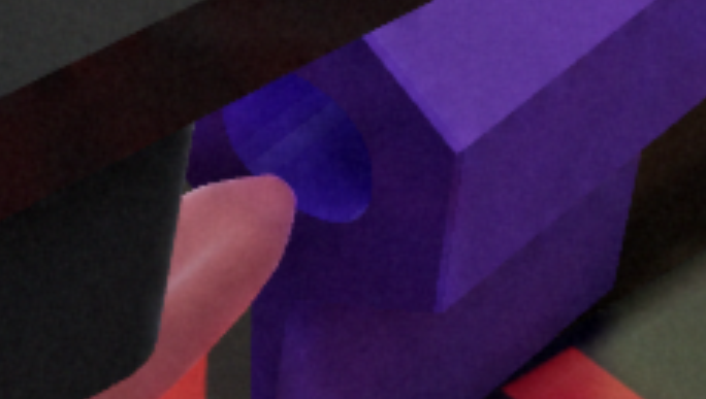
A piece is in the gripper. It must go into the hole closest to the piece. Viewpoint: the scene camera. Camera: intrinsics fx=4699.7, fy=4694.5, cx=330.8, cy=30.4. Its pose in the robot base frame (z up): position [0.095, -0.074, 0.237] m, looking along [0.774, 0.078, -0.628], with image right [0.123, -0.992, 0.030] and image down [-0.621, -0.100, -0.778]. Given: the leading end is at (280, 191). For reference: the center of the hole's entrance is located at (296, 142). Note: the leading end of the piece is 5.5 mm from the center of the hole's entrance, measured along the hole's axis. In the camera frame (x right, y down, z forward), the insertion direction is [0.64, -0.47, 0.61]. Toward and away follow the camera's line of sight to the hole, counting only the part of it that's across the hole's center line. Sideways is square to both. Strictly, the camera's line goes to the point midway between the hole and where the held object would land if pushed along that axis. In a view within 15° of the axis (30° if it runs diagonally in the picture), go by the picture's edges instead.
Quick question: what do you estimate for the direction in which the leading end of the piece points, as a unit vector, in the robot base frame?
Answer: [0.83, -0.55, 0.10]
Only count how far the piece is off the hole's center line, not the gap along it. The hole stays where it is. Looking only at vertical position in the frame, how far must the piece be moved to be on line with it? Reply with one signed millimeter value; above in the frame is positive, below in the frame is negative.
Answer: +1.9 mm
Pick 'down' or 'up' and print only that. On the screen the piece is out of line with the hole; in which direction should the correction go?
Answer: up
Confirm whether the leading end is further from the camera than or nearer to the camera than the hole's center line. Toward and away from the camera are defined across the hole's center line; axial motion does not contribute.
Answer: Nearer
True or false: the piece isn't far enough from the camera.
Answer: True
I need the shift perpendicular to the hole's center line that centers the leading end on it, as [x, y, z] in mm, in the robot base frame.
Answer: [1.7, 2.7, -1.2]
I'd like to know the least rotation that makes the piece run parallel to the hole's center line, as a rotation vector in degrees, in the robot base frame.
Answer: [3, 5, 1]
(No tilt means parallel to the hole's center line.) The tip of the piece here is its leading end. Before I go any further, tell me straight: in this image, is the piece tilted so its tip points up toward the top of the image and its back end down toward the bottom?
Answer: Yes
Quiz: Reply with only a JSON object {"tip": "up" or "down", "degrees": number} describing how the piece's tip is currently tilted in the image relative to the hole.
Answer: {"tip": "up", "degrees": 3}
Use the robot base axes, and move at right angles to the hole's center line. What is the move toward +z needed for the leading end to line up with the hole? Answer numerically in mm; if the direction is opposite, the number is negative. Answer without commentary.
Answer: -1.2
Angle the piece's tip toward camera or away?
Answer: away
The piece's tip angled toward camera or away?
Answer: toward
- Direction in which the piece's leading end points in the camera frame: [0.65, -0.54, 0.54]
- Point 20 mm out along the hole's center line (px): (86, 300)
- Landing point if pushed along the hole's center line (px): (335, 149)
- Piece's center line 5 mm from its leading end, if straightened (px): (228, 231)
